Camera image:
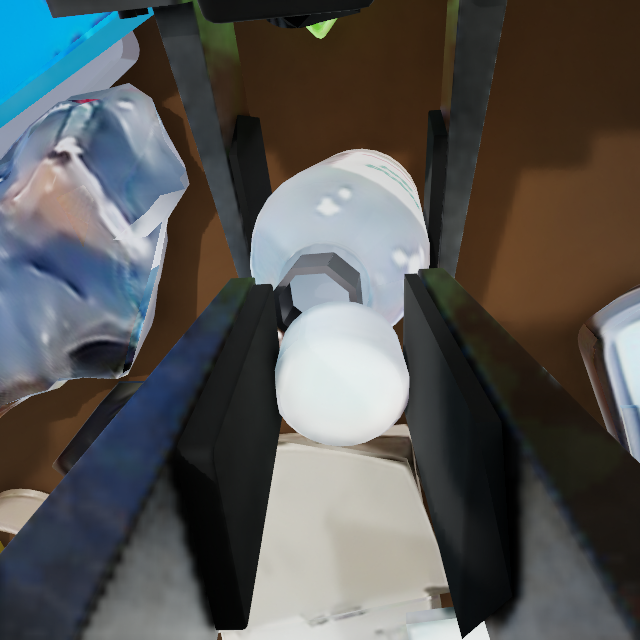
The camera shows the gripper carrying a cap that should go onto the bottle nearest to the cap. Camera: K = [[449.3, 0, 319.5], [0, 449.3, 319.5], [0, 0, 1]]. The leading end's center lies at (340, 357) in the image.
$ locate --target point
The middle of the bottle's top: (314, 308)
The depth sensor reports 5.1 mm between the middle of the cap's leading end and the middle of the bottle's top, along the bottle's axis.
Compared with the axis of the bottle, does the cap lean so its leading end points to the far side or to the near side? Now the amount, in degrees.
far side, 3.3 degrees

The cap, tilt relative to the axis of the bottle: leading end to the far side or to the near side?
far side

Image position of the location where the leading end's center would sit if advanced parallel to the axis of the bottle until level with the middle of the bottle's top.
(343, 344)

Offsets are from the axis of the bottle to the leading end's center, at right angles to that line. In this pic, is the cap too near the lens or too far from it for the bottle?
Too far

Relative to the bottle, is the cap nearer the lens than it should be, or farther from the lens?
Farther

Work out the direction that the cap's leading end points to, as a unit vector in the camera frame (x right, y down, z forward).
[0.03, -0.39, 0.92]

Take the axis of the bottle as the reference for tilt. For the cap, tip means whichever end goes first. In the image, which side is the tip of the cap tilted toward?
Left

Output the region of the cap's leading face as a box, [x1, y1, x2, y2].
[280, 301, 400, 408]

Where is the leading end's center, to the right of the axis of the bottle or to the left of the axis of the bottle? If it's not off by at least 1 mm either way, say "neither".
right

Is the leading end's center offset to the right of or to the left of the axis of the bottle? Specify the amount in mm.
right, 7 mm

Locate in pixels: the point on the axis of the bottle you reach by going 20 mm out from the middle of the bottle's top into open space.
(292, 360)
